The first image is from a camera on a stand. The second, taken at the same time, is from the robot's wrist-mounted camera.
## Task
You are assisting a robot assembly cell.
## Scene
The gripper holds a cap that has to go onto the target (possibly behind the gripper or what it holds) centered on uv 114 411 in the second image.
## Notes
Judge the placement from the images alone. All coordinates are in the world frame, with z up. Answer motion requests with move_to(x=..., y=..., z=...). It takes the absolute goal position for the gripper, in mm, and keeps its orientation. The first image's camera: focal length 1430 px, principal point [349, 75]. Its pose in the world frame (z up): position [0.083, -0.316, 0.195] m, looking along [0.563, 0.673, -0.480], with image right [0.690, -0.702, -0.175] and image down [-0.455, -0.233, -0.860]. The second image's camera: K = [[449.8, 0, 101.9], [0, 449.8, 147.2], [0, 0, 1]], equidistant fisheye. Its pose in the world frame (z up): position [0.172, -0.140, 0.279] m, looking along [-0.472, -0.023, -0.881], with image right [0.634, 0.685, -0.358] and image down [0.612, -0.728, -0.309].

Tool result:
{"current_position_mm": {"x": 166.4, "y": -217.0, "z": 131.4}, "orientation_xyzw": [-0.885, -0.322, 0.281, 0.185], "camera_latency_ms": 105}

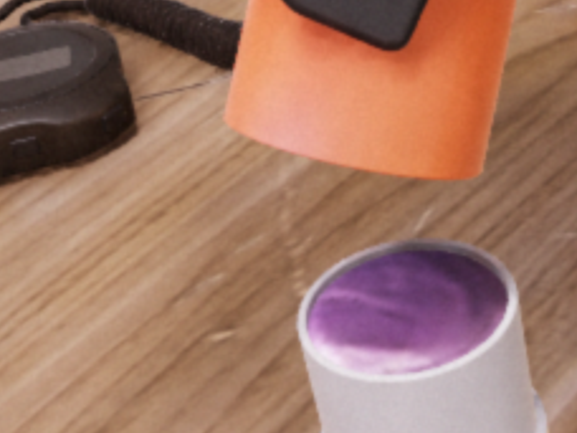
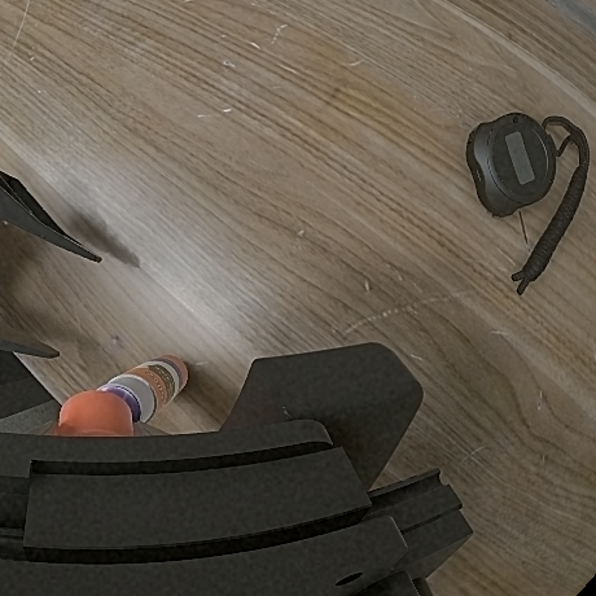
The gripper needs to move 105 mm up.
move_to(x=166.4, y=-217.0, z=236.4)
